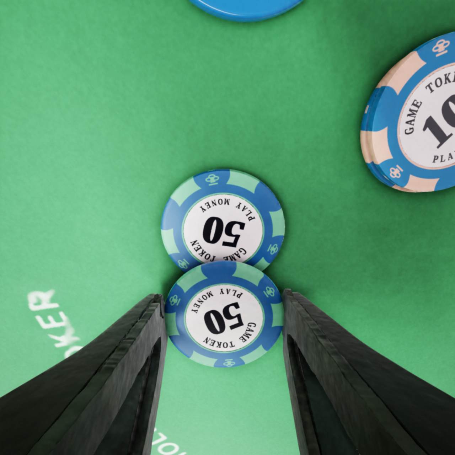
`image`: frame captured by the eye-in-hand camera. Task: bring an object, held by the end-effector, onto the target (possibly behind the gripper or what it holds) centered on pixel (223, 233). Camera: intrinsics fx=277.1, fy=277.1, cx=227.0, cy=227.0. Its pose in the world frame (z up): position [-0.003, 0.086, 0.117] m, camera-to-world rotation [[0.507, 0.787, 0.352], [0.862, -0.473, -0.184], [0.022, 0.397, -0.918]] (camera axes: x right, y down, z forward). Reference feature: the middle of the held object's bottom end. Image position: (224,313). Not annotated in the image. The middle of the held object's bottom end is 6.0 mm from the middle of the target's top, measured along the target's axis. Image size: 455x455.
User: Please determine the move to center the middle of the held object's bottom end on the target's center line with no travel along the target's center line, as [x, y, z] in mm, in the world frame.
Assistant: [-23.5, 13.6, 0.0]
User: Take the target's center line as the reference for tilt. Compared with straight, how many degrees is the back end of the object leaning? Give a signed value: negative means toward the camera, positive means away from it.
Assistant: -6°
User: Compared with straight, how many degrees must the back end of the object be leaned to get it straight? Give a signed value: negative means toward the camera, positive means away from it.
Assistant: +6°
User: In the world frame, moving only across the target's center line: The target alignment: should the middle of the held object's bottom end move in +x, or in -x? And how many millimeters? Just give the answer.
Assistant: -x, 23.5 mm
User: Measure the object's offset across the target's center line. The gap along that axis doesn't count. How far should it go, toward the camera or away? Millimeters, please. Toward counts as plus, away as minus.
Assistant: +27.2 mm
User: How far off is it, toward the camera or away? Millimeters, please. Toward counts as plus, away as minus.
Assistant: -27.2 mm
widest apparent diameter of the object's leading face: 118 px
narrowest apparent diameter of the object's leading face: 102 px
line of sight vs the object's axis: 34 degrees
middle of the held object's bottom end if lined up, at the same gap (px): (223,241)
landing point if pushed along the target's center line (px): (224,302)
